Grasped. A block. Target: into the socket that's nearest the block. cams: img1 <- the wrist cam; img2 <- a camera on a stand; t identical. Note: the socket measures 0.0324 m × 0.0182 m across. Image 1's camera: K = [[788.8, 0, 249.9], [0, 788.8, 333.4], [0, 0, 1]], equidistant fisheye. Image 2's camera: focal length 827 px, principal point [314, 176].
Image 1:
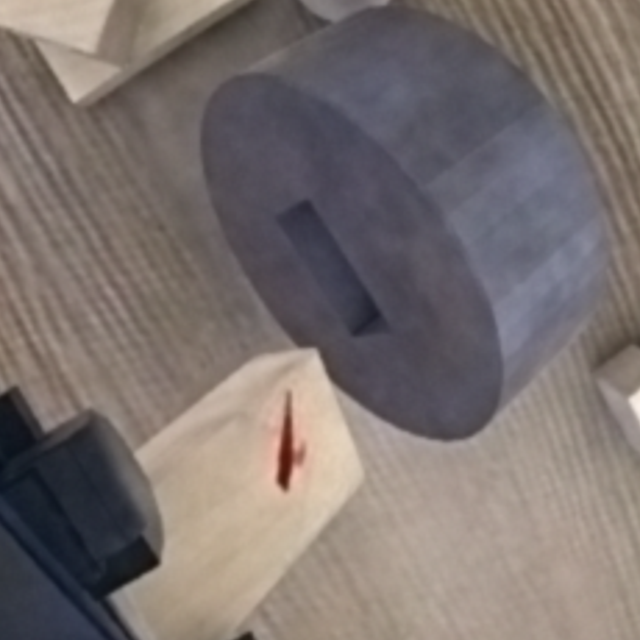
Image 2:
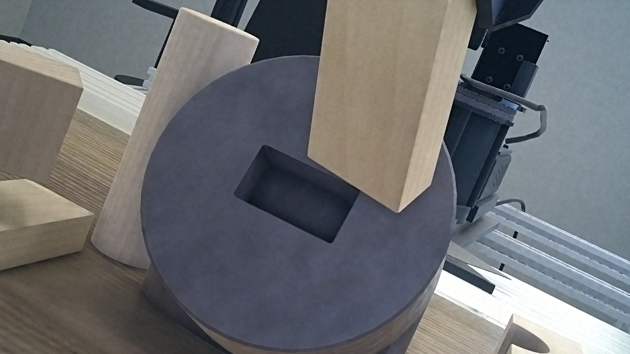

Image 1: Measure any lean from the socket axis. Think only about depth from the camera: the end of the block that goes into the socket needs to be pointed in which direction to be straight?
Toward the camera

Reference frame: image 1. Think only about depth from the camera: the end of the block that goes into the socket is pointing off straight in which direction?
Away from the camera

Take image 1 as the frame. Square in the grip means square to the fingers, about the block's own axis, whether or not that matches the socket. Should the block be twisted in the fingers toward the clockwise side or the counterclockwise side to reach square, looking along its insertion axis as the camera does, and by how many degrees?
the counterclockwise side, 10.7 degrees

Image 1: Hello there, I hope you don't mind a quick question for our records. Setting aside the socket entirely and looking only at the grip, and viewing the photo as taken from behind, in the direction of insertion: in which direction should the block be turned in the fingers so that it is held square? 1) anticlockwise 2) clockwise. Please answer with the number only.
1

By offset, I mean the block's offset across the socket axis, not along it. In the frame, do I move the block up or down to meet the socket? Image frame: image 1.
up

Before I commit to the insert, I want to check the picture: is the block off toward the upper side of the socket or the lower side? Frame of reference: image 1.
It's off toward the lower side in the picture.

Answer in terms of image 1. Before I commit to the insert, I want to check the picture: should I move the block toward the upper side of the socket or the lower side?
Move it toward the upper side in the picture.

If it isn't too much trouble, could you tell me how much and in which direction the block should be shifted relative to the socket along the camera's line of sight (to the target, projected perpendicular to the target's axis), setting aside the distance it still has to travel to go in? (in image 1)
2 mm away from the camera

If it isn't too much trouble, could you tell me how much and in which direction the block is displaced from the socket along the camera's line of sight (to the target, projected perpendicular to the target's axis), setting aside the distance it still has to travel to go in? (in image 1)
2 mm toward the camera

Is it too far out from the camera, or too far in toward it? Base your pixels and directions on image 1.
Too far in toward the camera, 2 mm.

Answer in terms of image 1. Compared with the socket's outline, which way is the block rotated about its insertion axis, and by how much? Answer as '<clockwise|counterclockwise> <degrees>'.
clockwise 11.5

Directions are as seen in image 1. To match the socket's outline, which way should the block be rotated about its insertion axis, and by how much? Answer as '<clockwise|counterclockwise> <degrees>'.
counterclockwise 11.5

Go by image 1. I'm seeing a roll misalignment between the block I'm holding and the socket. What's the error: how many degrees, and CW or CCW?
11.5° CW
